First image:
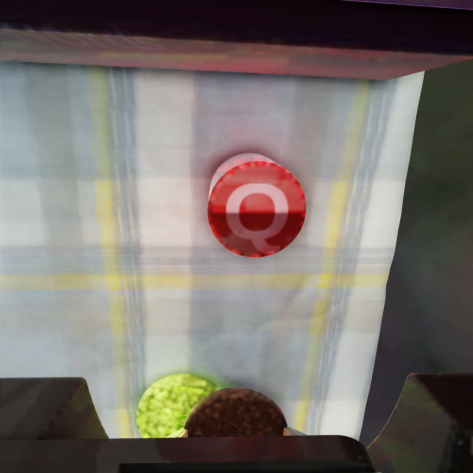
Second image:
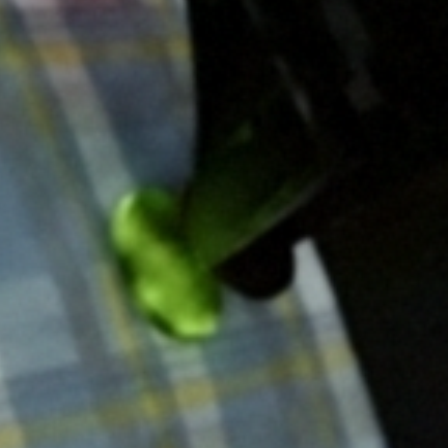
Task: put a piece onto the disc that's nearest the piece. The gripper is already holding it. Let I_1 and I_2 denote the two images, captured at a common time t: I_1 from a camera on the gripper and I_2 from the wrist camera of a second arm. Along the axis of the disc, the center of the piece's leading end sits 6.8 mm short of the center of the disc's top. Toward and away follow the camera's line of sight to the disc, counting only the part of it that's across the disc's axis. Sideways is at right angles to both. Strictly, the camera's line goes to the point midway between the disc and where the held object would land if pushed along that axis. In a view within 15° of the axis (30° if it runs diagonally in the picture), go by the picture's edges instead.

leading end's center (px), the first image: [235, 430]
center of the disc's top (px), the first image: [181, 421]
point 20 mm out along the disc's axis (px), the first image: [176, 464]
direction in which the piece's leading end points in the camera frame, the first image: [-0.04, -0.11, 0.99]
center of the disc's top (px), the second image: [175, 260]
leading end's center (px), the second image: [232, 240]
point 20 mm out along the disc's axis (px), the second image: [218, 236]
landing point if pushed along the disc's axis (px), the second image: [218, 248]
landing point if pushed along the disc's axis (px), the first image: [234, 417]
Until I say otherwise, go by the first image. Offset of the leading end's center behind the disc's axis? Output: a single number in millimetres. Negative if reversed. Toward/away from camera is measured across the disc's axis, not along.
-2
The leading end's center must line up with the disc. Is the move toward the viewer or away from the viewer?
away
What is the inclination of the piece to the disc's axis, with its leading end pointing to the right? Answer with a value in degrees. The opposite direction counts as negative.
1
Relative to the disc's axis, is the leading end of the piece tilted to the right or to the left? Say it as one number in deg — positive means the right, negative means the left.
1
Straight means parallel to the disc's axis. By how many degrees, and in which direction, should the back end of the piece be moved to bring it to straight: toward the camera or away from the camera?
13°, away from the camera
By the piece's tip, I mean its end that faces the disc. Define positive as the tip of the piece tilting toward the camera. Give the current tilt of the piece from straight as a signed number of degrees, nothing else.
-13
